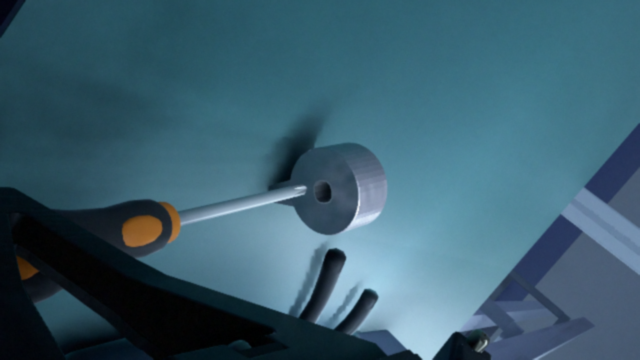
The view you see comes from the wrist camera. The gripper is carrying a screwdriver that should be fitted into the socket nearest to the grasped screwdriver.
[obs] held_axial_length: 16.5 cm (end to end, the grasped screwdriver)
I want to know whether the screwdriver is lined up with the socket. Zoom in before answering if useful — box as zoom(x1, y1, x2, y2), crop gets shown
zoom(250, 130, 350, 230)
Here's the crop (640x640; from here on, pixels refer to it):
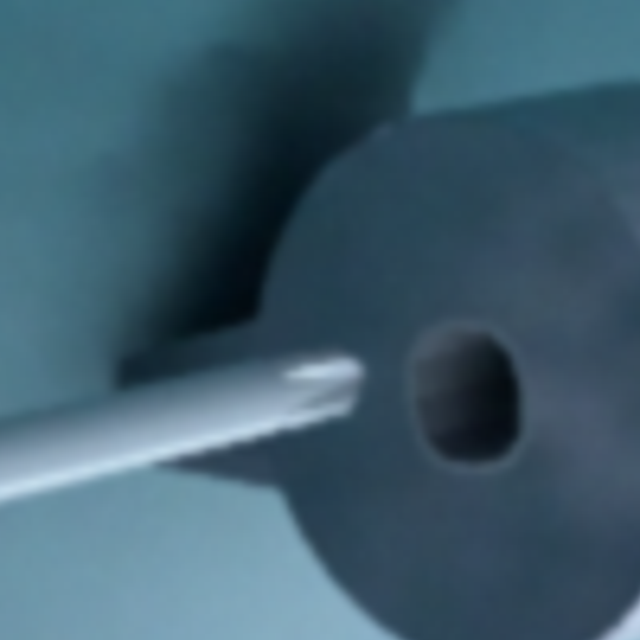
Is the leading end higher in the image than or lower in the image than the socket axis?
Higher
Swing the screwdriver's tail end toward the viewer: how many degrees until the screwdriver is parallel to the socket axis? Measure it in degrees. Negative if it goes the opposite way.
-11
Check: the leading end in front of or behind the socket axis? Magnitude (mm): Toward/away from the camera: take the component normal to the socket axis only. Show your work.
Leading end at (354, 374), socket at (466, 396)
Gap along the axis ≈ 1.9 mm
Pushed straight in, it lands at (375, 369)
Its miss has a component of 82.3 px away from the viewer
Scale that way ≈ 12.98 px/mm
Offset = 82.3 / 12.98 = 6.3 mm
Final answer: 6.3 mm behind
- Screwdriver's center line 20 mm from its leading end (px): (178, 416)
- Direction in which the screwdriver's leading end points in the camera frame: [0.47, -0.10, 0.88]
